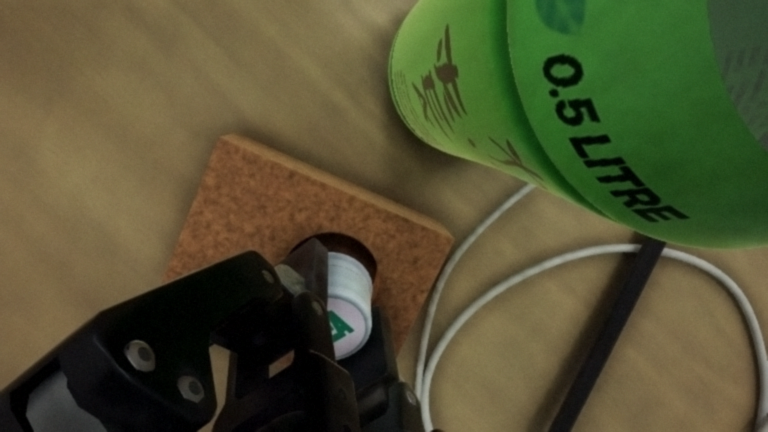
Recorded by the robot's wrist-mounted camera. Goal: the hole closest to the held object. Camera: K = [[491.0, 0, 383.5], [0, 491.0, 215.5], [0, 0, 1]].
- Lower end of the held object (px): (329, 289)
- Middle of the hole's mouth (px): (330, 280)
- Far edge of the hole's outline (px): (328, 325)
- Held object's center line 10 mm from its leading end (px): (329, 304)
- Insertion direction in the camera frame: [-0.09, -0.22, 0.97]
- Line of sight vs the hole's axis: 20 degrees
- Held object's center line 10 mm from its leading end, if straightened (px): (329, 299)
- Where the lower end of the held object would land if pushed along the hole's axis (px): (329, 285)
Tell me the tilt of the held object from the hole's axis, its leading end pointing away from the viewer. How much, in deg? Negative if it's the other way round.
-13
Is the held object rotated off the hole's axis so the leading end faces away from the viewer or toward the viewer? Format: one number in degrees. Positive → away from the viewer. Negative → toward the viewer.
-13
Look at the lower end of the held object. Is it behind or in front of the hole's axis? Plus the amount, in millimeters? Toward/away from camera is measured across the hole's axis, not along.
2.2 mm behind
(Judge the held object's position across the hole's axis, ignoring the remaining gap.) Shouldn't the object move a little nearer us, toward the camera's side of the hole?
Yes
